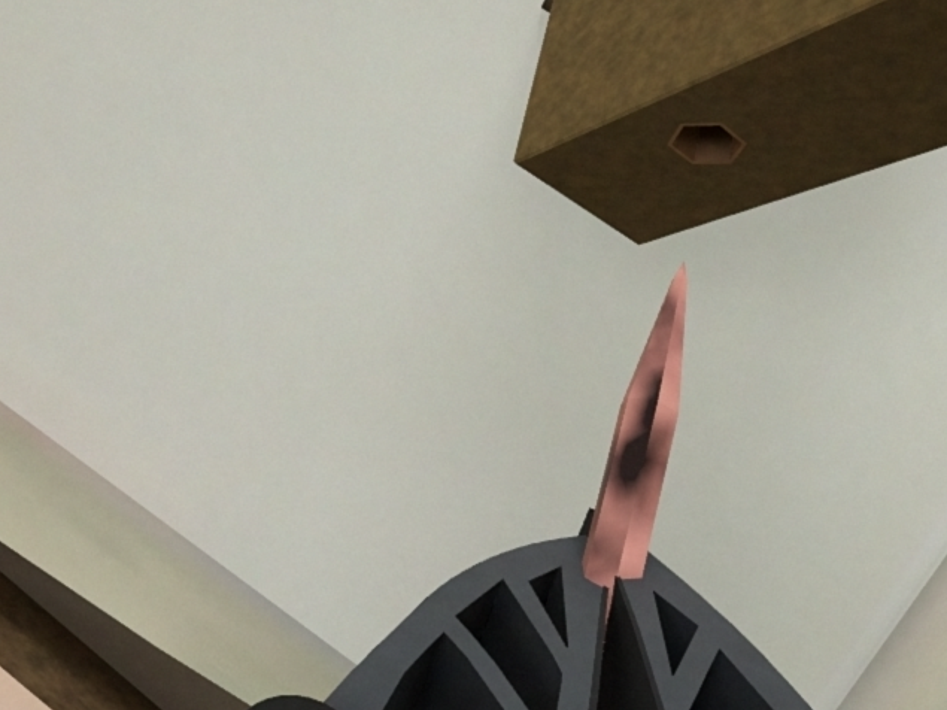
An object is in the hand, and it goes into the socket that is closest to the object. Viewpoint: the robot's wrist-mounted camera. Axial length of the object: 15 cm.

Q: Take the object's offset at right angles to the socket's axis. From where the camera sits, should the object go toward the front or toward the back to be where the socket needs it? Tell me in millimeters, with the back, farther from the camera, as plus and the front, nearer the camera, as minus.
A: +2.1 mm

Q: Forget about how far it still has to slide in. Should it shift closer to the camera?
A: No

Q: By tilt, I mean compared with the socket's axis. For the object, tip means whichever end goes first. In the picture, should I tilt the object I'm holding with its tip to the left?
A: Yes

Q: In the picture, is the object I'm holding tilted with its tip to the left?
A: No

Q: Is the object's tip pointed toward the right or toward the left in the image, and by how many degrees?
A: Toward the right, 3°
